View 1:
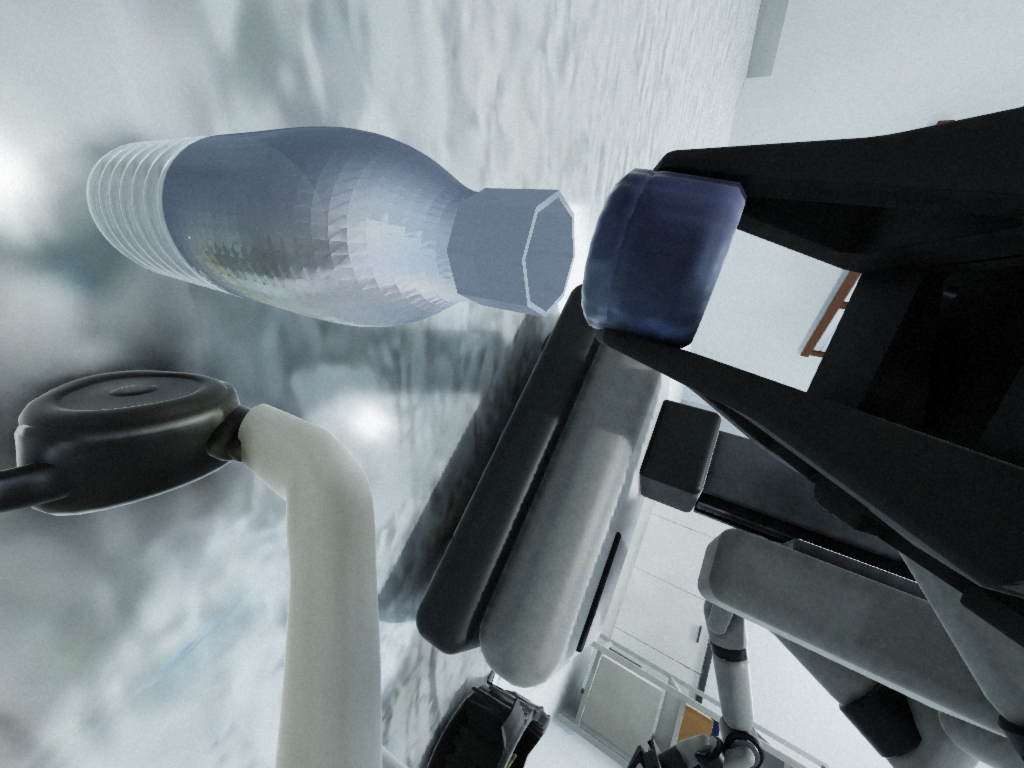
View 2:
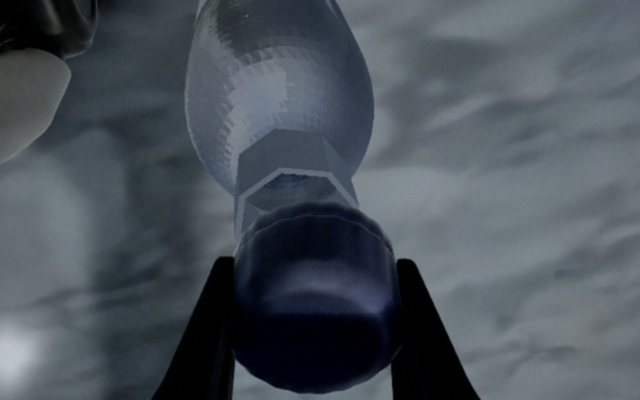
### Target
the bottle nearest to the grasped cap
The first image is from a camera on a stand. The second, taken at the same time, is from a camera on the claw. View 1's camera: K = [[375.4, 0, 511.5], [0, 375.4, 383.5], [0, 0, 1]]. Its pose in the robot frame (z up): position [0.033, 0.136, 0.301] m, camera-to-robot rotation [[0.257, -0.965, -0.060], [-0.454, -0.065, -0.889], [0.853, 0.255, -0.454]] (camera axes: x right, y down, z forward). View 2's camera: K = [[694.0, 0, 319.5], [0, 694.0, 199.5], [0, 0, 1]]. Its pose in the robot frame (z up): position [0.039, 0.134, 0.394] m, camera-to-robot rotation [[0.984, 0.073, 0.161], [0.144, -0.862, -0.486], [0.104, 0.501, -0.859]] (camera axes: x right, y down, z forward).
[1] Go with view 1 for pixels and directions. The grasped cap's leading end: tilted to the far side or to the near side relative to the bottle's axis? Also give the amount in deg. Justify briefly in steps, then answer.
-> If it were straight, the grasped cap would be seen about 72° from end-on
It's seen about 77° from end-on
Its tail end leans 77 - 72 = 5° to the far side, so its leading end points to the near side
Answer: Near side, 5 degrees
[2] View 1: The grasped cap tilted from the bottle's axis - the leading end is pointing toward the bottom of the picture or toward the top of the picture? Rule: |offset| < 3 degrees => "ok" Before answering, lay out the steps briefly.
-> Leading end at (606, 252)
20 mm back along its center line: (696, 271)
If it were straight, that would be at (699, 261)
The difference has a component of 9.9 px toward the bottom of the picture
At about 5.11 px/mm, that's 9.9 / 5.11 = 1.9 mm
Its tail end leans asin(1.9 / 20) = 5° that way, so its leading end points toward the top of the picture
Answer: Up
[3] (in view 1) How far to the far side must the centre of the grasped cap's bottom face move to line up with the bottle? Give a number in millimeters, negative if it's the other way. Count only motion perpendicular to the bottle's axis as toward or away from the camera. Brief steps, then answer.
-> View 1: leading end at (606, 252), bottle at (551, 257)
View 2: leading end at (314, 259), bottle at (296, 222)
Let g be the gap along the axis, d the offset away from view 1's camera, and s the offset downward in view 1
s ≈ -2.4 mm
In view 1 it looks 12.3 mm out along the axis: 0.91 g + 0.42 d + 0.01 s = 12.3
In view 2 it looks 8.5 mm out along the axis: 0.53 g + 0.84 d + 0.06 s = 8.5
Solving: g = 12.4 mm, d = 2.5 mm
Answer: -2.5
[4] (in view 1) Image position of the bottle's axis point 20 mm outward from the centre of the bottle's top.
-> (633, 267)
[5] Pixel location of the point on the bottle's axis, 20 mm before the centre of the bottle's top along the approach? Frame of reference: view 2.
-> (303, 274)
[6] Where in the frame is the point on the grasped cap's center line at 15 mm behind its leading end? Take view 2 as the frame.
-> (315, 309)
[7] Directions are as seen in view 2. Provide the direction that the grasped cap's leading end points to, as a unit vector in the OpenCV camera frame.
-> [-0.02, -0.58, 0.81]
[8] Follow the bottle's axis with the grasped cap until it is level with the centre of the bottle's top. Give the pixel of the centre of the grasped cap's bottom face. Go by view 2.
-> (308, 228)
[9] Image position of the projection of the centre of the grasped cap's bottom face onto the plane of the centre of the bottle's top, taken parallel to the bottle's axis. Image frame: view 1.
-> (557, 247)
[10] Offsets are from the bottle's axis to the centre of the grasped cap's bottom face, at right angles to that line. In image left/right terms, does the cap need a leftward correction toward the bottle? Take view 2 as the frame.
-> Yes
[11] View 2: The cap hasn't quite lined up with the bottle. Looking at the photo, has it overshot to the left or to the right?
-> It has overshot to the right.
